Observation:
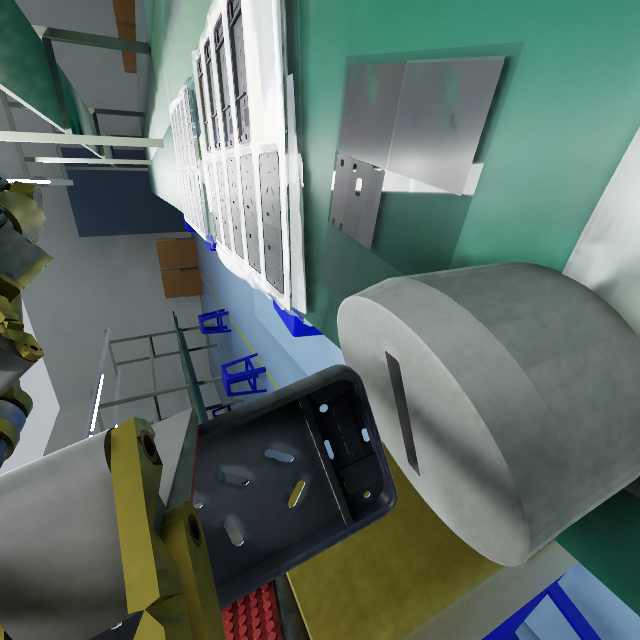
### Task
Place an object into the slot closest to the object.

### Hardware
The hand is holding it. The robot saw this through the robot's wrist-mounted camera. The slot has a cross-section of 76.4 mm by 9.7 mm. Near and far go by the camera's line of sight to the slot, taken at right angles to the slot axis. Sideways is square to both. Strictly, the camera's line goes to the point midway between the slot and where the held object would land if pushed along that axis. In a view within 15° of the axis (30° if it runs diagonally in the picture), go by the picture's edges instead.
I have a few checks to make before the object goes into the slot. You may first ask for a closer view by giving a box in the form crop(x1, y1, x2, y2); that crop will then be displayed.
crop(170, 290, 520, 640)
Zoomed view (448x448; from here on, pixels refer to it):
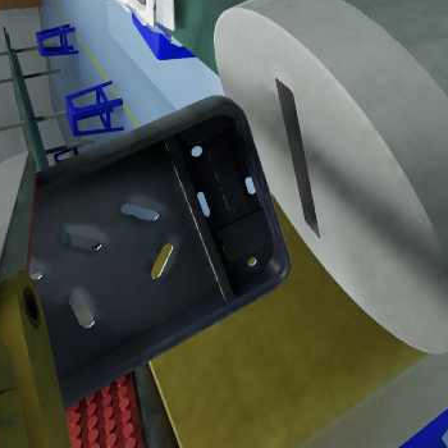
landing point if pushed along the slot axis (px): [300, 164]
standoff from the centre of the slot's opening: 14.4 mm
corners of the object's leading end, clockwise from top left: [233, 96], [243, 104], [295, 268], [284, 254]
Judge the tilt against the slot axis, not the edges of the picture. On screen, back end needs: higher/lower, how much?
Lower, 4°
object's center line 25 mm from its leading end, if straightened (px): [201, 224]
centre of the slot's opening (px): [300, 166]
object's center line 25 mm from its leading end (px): [199, 219]
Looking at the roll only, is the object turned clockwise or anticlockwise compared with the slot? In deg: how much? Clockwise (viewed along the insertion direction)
15° anticlockwise
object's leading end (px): [265, 185]
